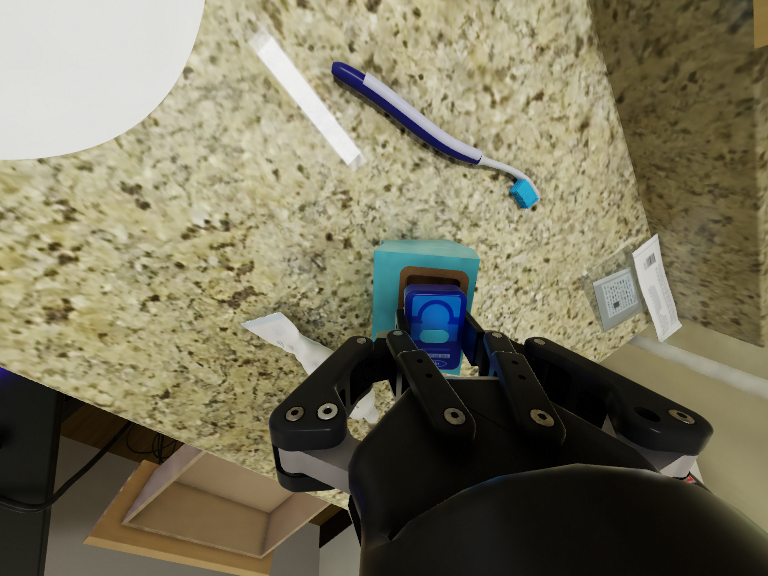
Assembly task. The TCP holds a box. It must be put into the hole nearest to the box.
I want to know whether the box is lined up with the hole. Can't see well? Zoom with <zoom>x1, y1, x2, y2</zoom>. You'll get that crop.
<zoom>340, 230, 500, 390</zoom>
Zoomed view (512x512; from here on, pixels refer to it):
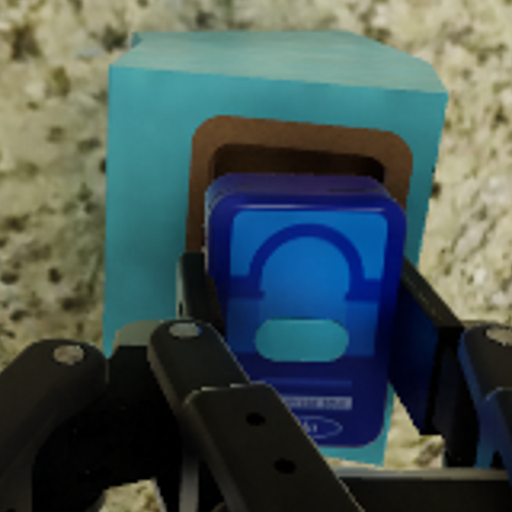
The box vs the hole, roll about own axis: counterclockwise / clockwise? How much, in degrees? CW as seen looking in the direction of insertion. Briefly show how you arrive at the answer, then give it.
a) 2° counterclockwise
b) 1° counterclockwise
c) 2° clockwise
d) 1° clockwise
Across its leading end, its midline runs from [202, 289] to [373, 294]
Matched to the hole, that would run from [202, 287] to [373, 296]
So it's rolled about 2° counterclockwise
Answer: a
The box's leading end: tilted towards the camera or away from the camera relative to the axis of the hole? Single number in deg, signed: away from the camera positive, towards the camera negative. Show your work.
Leading end at [287, 291]
10 mm back along its center line: [294, 312]
If it were straight, that would be at [285, 313]
The difference has a component of 2.5 px towards the camera
At about 4.18 px/mm, that's 2.5 / 4.18 = 0.6 mm
Its back end leans asin(0.6 / 10) = 3° that way, so its leading end points away from the camera
Answer: 3
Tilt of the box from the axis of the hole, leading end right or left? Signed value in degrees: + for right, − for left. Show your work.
Leading end at [287, 291]
10 mm back along its center line: [294, 312]
If it were straight, that would be at [285, 313]
The difference has a component of 9.3 px right
At about 4.84 px/mm, that's 9.3 / 4.84 = 1.9 mm
Its back end leans asin(1.9 / 10) = 11° that way, so its leading end points left
Answer: -11
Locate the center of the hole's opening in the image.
[286, 266]
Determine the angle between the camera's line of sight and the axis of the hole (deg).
26°
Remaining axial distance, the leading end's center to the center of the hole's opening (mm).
7.2 mm
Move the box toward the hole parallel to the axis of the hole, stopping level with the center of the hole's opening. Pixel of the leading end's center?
[289, 277]
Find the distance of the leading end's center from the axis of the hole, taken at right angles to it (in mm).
3.0 mm
